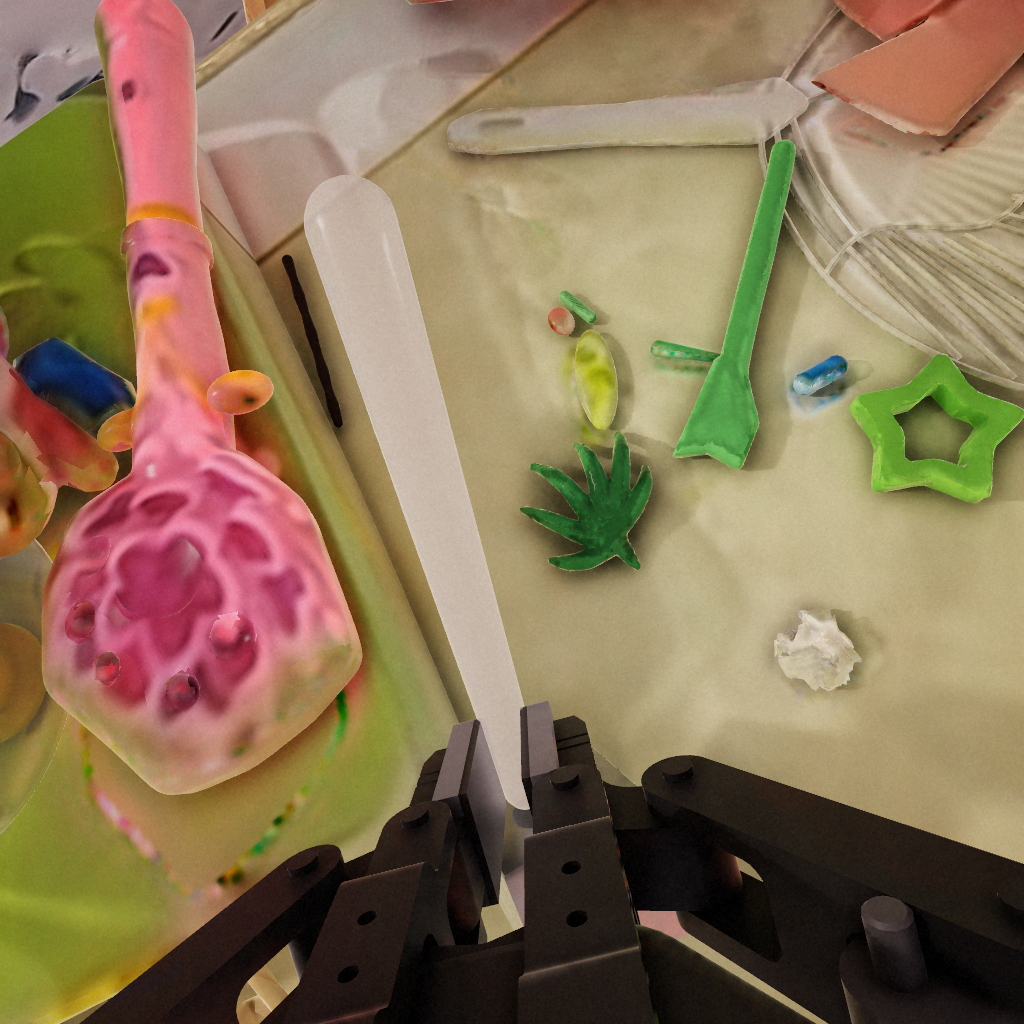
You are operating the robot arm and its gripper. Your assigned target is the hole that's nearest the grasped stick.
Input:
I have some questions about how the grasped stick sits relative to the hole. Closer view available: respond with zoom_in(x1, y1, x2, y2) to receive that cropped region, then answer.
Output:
zoom_in(380, 640, 640, 900)
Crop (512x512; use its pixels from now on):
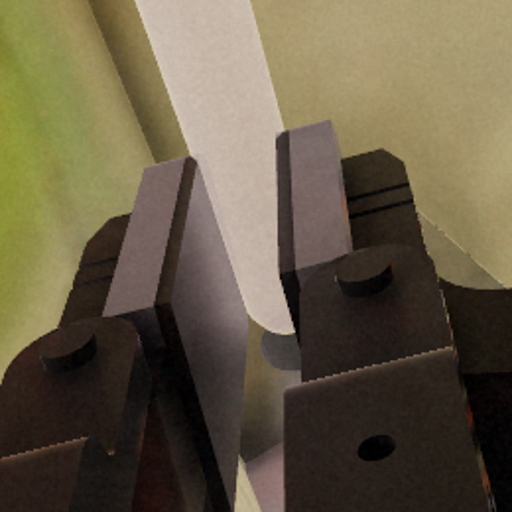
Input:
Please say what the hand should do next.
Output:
Swing the grasped stick's rear end 4 degrees left and 2 degrees towards the camera, pivoting on its leading end. Shift the grasped stick 1.8 mm right. Then push it straight in.
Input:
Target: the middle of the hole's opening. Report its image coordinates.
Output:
(313, 330)
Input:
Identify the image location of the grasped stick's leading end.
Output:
(295, 324)
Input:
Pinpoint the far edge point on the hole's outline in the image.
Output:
(301, 299)
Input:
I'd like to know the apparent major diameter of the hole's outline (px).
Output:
113
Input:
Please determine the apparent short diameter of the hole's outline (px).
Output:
68
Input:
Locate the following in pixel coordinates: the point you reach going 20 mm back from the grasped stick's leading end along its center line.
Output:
(249, 175)
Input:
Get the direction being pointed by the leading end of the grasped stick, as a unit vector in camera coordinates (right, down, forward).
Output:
[0.28, 0.95, 0.15]
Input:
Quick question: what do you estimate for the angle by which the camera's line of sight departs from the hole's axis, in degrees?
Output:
56
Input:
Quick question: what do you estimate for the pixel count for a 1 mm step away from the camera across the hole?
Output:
5.0
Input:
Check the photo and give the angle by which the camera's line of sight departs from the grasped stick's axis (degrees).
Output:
58
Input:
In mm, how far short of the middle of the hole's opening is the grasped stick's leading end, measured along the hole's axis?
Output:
2.0 mm
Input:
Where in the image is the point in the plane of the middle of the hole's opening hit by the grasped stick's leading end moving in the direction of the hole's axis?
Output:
(300, 338)
